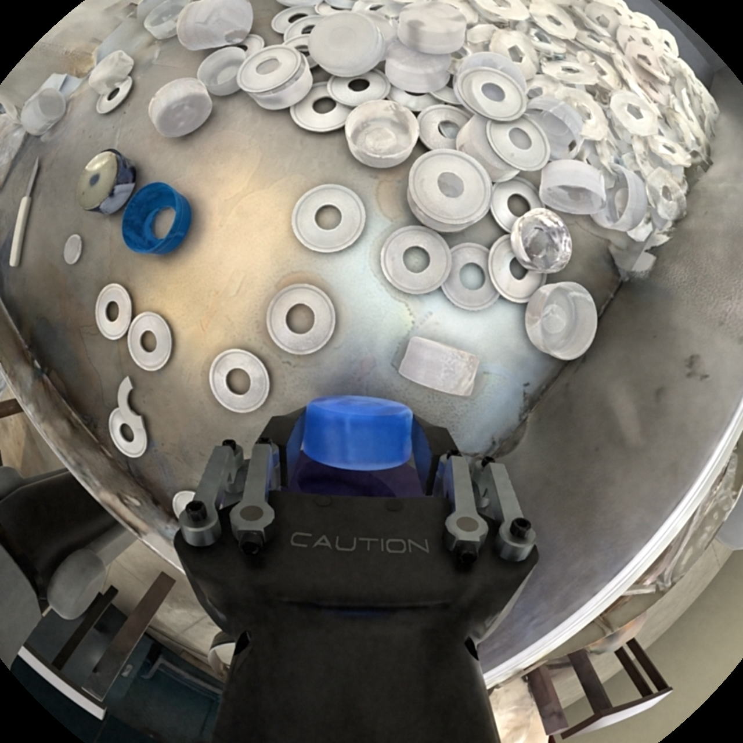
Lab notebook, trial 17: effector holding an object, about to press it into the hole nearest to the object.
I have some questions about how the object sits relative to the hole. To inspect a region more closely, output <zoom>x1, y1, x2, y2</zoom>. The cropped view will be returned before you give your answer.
<zoom>240, 380, 450, 590</zoom>
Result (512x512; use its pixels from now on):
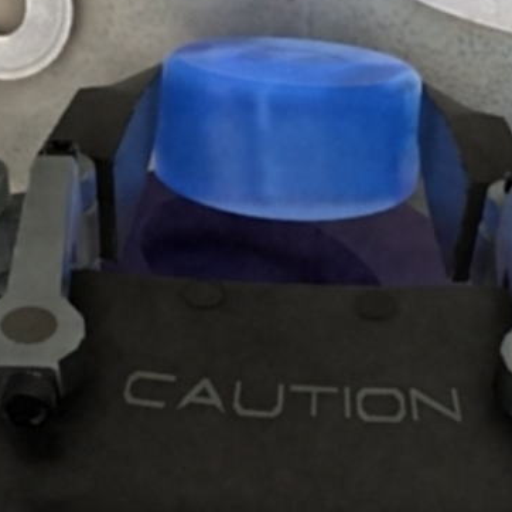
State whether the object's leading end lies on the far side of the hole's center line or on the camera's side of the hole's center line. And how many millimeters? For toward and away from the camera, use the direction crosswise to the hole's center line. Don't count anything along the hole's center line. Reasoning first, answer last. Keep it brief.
Leading end at (285, 169), hole at (266, 265)
Gap along the axis ≈ 23.6 mm
Pushed straight in, it lands at (250, 255)
Its miss has a component of 4.2 px away from the camera
Scale that way ≈ 2.15 px/mm
Offset = 4.2 / 2.15 = 2.0 mm
Answer: 2.0 mm to the far side
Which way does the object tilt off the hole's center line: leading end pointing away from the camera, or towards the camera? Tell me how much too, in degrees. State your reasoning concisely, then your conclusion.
If it were straight, the object would be seen about 67° from end-on
It's seen about 71° from end-on
Its tail end leans 71 - 67 = 4° away from the camera, so its leading end points towards the camera
Answer: 4° towards
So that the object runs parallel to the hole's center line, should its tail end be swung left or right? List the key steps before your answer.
Leading end at (285, 169)
20 mm back along its center line: (291, 81)
If it were straight, that would be at (316, 89)
The difference has a component of 26.5 px left
At about 4.66 px/mm, that's 26.5 / 4.66 = 5.7 mm
Its tail end leans asin(5.7 / 20) = 17° that way, so its leading end points right
Answer: right
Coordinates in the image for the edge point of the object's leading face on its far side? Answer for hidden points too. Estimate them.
(302, 133)
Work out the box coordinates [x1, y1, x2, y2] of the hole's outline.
[138, 195, 387, 352]
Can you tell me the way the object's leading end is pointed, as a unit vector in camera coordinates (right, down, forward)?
[-0.08, 0.99, 0.09]
